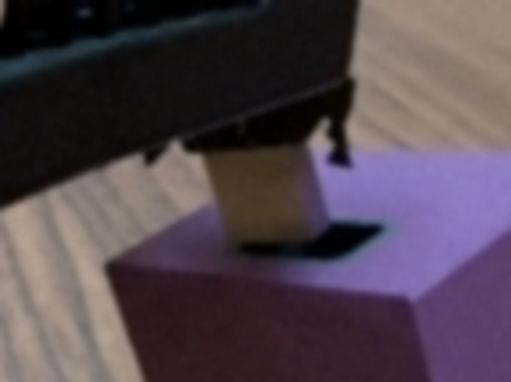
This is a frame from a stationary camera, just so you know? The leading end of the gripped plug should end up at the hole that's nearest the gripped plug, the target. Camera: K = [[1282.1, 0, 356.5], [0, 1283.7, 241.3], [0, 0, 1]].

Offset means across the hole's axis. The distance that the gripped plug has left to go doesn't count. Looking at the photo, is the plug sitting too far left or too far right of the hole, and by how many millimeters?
Too far left, 3.2 mm

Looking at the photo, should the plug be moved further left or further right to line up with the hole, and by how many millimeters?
Further right, 3.2 mm

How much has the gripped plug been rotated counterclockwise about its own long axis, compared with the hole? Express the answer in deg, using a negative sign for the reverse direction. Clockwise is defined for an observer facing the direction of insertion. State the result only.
+11

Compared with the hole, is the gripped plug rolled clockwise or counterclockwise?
counterclockwise
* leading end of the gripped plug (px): (279, 233)
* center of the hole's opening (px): (309, 238)
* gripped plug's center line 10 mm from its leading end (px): (255, 151)
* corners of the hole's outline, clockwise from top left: (229, 252), (284, 217), (393, 224), (337, 262)
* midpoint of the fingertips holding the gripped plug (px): (274, 12)
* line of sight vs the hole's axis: 70°
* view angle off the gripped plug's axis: 71°
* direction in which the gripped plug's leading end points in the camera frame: [0.25, 0.91, 0.34]
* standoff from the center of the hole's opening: 1.4 mm
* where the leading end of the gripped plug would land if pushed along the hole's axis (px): (282, 244)
